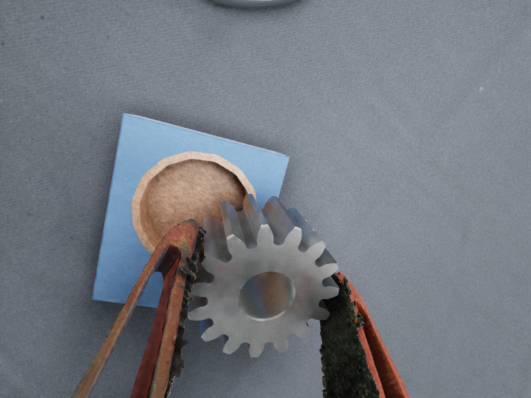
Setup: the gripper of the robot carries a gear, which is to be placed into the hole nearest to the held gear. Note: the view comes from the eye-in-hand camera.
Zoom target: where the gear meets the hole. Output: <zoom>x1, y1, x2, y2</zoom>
<zoom>110, 0, 440, 330</zoom>
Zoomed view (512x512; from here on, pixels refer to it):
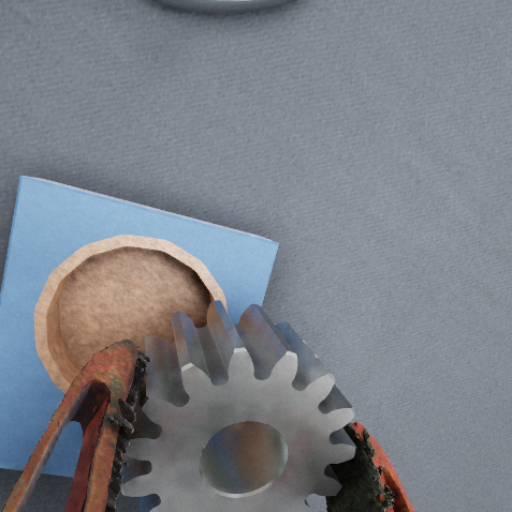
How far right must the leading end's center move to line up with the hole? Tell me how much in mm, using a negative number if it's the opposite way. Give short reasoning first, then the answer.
Leading end at [220, 389], hole at [135, 331]
Gap along the axis ≈ 20.0 mm
Pushed straight in, it lands at [210, 359]
Its miss has a component of 72.2 px right
Scale that way ≈ 3.9 px/mm
Offset = 72.2 / 3.9 = 18.5 mm
Final answer: -18.5
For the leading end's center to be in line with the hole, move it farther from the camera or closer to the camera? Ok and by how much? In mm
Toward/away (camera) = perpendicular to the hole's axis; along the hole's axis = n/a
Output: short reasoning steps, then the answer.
Leading end at [220, 389], hole at [135, 331]
Gap along the axis ≈ 20.0 mm
Pushed straight in, it lands at [210, 359]
Its miss has a component of 35.9 px farther from the camera
Scale that way ≈ 3.67 px/mm
Offset = 35.9 / 3.67 = 9.8 mm
Final answer: 9.8 mm closer
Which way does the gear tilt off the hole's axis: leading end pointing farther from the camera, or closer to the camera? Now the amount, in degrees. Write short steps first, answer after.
If it were straight, the gear would be seen about 25° from end-on
It's seen about 31° from end-on
Its back end leans 31 - 25 = 6° farther from the camera, so its leading end points closer to the camera
Final answer: 6° closer
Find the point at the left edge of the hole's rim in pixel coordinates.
[46, 340]
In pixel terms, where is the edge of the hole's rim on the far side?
[144, 408]
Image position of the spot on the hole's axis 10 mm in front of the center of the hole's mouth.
[133, 343]
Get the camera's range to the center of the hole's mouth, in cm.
12.0 cm
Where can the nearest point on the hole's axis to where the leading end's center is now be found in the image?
[130, 357]
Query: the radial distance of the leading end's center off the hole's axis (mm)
20.9
